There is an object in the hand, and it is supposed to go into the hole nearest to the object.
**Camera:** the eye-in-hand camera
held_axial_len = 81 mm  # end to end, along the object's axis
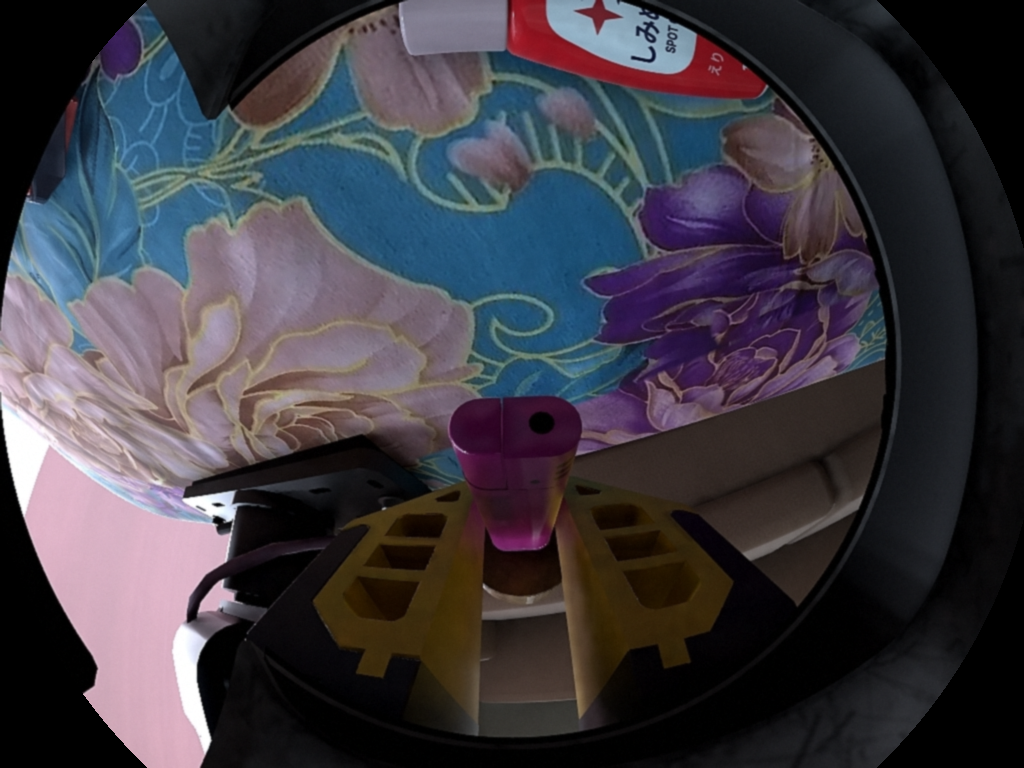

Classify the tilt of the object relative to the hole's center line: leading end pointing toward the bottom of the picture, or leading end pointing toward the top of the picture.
Up
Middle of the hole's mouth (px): (520,537)
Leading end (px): (520,536)
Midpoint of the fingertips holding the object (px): (518,493)
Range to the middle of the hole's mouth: 13.2 cm
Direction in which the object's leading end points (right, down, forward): [0.03, 0.58, 0.81]
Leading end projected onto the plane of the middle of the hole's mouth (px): (520,538)
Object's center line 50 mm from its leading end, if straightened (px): (519,478)
